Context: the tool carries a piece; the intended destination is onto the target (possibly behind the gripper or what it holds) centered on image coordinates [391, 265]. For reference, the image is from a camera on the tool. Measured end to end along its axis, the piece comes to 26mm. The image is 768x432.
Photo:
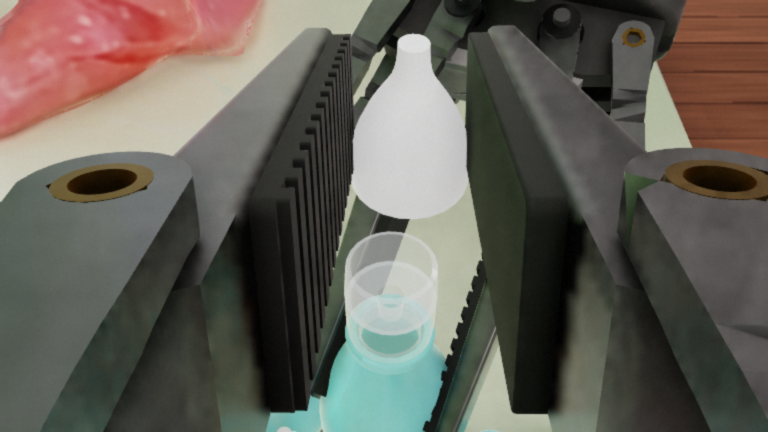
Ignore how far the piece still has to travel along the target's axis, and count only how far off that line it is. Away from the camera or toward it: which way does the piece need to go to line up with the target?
away
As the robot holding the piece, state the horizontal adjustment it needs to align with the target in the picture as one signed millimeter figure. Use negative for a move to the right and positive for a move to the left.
+2.9 mm
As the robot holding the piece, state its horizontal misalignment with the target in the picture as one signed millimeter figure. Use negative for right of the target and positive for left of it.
-2.9 mm
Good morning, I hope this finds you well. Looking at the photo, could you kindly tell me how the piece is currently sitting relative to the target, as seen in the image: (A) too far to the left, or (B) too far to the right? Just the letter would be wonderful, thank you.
B
